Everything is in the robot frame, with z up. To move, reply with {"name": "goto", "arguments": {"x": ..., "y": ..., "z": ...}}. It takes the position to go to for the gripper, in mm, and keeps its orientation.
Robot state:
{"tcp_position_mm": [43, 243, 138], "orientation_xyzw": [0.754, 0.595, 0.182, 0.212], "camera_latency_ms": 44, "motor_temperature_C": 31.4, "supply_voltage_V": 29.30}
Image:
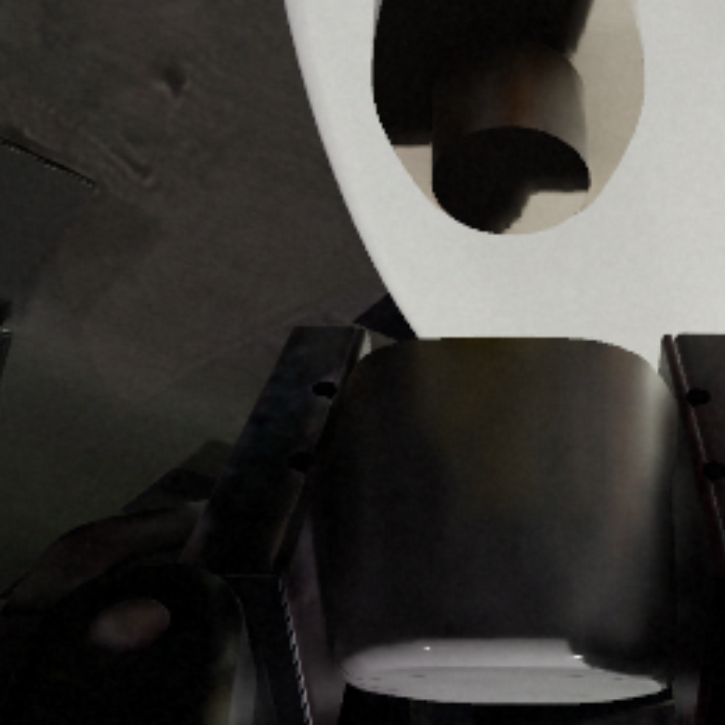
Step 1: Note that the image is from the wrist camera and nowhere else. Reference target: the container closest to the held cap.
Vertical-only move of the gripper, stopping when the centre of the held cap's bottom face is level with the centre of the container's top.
{"name": "goto", "arguments": {"x": 43, "y": 243, "z": 104}}
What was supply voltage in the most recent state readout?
29.30 V
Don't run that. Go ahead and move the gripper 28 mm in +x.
{"name": "goto", "arguments": {"x": 71, "y": 243, "z": 138}}
